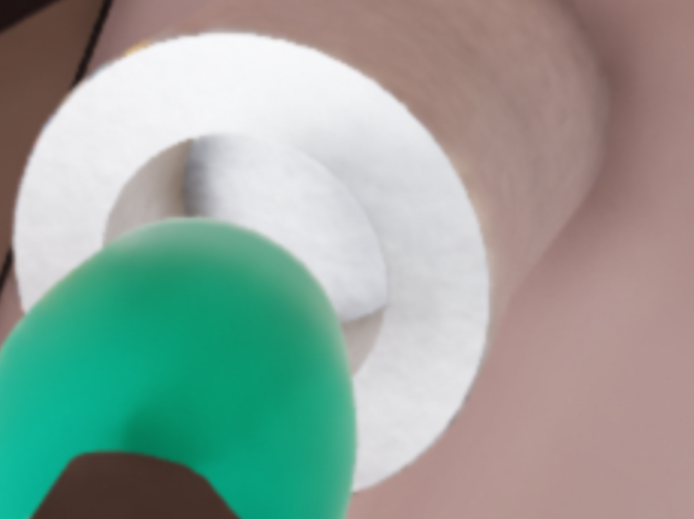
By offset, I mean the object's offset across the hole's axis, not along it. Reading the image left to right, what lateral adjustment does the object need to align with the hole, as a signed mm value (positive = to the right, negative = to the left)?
-4.4 mm
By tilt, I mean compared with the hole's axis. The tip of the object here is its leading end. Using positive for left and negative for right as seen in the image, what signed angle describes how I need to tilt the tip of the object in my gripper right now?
-9°
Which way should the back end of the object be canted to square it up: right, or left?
It should be canted left.
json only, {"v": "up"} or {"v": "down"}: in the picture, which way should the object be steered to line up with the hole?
{"v": "down"}
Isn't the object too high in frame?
Yes
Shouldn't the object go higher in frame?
No
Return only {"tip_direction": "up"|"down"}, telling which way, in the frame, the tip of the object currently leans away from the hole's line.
{"tip_direction": "up"}
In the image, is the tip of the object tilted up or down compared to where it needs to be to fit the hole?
up
